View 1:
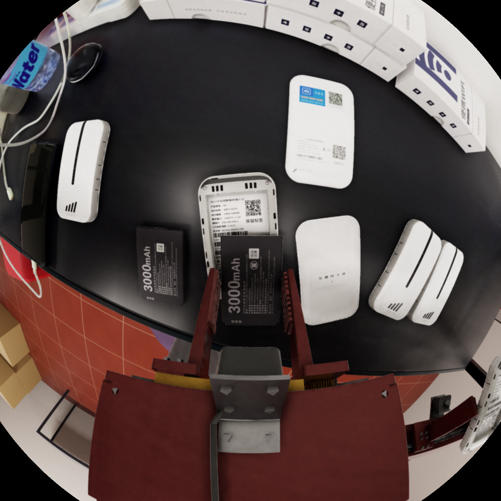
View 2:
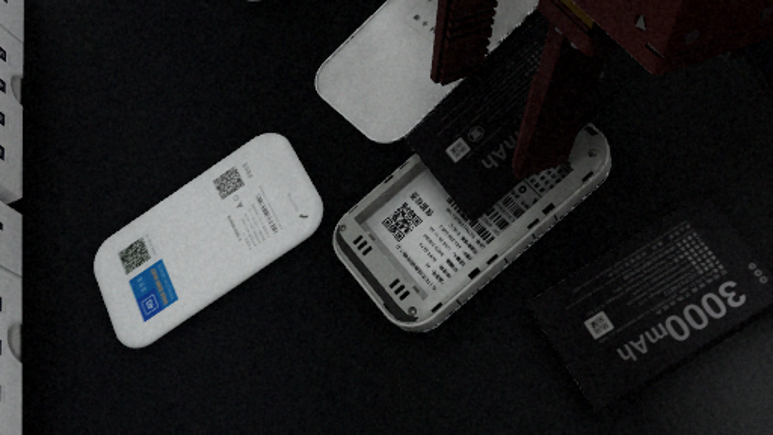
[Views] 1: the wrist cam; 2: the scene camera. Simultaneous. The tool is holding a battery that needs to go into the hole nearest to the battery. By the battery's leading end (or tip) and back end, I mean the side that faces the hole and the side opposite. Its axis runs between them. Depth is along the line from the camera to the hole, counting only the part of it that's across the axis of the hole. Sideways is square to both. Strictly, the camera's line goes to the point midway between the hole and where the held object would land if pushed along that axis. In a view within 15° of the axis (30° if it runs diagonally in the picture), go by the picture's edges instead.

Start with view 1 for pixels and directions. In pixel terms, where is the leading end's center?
(251, 281)
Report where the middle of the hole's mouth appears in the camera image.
(240, 240)
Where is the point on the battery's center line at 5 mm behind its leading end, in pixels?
(251, 283)
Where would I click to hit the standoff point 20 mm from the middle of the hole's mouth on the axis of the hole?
(238, 245)
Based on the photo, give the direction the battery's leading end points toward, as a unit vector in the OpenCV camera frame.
[0.00, -0.12, 0.99]
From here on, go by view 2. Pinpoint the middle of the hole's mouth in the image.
(462, 193)
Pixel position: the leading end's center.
(514, 118)
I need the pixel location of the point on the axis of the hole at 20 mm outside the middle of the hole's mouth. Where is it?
(446, 168)
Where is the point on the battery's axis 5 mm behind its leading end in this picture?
(509, 113)
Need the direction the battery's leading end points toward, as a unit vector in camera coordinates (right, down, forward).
[0.46, 0.36, 0.81]
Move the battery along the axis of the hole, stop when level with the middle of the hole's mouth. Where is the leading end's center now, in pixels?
(517, 126)
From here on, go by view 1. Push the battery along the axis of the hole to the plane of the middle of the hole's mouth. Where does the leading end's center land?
(251, 278)
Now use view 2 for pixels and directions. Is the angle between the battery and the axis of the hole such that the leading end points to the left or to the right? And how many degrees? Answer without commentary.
Right, 7.4°
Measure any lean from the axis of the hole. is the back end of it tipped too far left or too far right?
left
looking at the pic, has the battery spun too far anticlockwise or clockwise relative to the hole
clockwise
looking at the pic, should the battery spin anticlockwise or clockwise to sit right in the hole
anticlockwise
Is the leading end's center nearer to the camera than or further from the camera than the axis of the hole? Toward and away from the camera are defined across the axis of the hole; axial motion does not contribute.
Further
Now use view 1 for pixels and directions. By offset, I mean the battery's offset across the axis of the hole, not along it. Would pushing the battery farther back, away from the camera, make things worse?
Yes
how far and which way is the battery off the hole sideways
12.2 mm right
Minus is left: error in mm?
12.2 mm
